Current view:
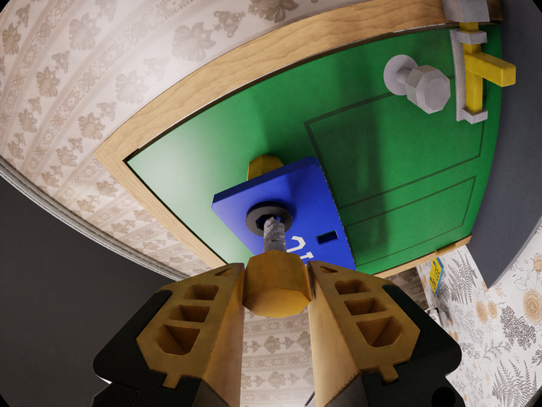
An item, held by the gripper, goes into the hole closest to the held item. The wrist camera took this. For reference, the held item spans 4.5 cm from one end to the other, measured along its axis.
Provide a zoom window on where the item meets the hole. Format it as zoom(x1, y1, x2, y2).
zoom(230, 190, 350, 310)
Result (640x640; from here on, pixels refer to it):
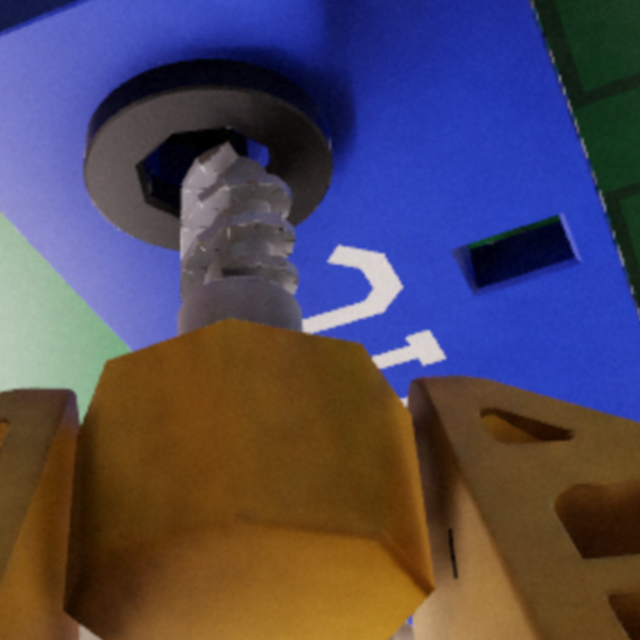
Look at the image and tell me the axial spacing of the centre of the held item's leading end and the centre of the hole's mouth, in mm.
1.6 mm
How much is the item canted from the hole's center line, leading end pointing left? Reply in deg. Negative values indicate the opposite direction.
-1
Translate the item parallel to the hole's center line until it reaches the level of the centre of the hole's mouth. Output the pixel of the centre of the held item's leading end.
x=234, y=165
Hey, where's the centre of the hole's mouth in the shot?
x=208, y=177
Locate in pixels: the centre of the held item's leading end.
x=235, y=177
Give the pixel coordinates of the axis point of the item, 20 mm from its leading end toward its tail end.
x=240, y=341
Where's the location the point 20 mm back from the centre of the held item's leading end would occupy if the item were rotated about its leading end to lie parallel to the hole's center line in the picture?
x=244, y=357
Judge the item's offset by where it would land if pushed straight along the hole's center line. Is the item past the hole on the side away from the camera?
No
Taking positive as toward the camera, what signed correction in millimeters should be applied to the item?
-1.5 mm
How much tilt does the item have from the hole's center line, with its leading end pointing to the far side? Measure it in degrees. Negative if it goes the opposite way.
6
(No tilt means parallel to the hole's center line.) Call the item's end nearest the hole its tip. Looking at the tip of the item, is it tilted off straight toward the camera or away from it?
Away
